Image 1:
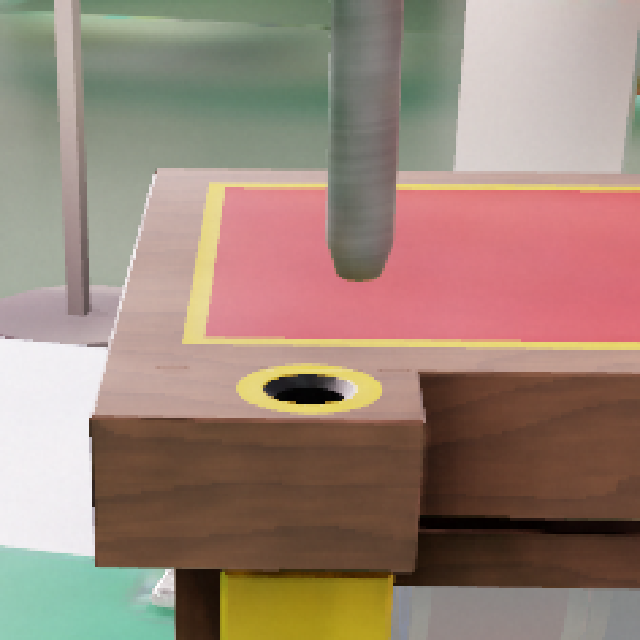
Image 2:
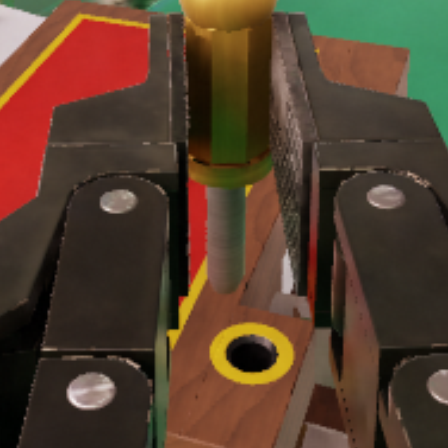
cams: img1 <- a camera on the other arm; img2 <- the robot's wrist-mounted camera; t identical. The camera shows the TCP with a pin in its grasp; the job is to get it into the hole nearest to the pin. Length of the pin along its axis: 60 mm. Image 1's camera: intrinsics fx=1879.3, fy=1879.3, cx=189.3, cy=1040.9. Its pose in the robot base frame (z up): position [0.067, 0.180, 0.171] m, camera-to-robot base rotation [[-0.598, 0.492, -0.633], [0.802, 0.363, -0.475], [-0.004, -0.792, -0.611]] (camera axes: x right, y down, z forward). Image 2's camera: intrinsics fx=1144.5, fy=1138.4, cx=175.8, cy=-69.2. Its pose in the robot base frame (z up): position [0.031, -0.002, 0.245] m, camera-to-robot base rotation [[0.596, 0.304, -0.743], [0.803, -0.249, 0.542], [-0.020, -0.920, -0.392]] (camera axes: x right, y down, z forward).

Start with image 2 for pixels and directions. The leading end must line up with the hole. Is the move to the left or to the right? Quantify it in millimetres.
4.1 mm right
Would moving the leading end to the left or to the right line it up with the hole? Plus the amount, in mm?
4.1 mm right
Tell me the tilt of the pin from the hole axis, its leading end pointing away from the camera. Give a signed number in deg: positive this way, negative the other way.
1
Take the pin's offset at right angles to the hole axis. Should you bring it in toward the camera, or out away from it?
In toward the camera
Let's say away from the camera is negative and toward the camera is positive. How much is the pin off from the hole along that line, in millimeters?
-5.6 mm
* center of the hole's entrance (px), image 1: [309, 388]
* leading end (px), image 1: [359, 275]
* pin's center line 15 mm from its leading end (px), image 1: [364, 90]
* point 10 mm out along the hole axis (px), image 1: [313, 271]
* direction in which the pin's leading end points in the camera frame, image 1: [0.03, 0.78, 0.62]
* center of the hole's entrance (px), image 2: [251, 352]
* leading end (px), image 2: [225, 286]
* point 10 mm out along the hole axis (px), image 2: [252, 302]
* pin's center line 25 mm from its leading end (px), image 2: [226, 155]
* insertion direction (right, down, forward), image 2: [0.02, 0.92, 0.39]
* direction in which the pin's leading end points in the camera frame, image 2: [0.01, 0.91, 0.42]
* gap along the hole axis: 8.1 mm
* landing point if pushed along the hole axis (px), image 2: [225, 326]
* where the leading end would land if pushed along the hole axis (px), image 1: [354, 368]
